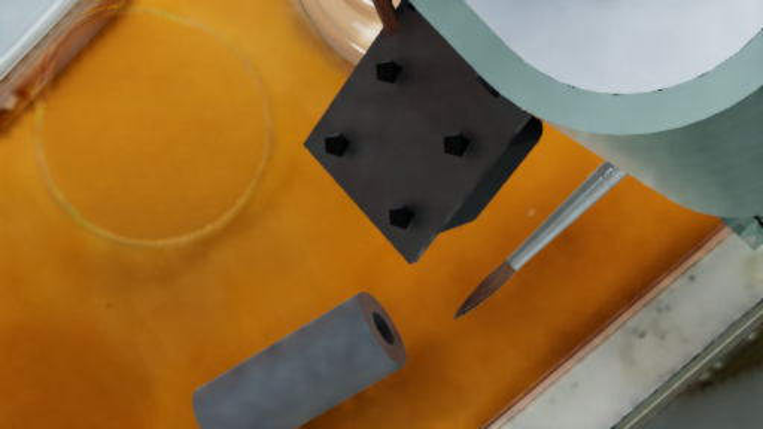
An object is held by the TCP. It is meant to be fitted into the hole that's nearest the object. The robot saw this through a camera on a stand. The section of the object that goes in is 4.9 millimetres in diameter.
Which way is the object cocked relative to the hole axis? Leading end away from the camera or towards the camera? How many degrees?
Towards, 3°
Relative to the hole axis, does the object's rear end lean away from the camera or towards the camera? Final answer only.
Away
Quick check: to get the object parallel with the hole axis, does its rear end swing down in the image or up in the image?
Down
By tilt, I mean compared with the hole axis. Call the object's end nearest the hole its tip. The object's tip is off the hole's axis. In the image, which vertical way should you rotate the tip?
Up
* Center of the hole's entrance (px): (383,328)
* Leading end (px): (454,318)
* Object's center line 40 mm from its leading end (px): (579,201)
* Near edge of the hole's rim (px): (378,331)
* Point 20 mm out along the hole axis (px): (454,286)
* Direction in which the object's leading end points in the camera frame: [-0.71, 0.68, 0.17]
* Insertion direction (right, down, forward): [-0.83, 0.50, 0.25]
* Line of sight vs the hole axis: 74°
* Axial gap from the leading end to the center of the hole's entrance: 16.1 mm
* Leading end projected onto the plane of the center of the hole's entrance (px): (396,351)
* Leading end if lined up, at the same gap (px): (440,295)
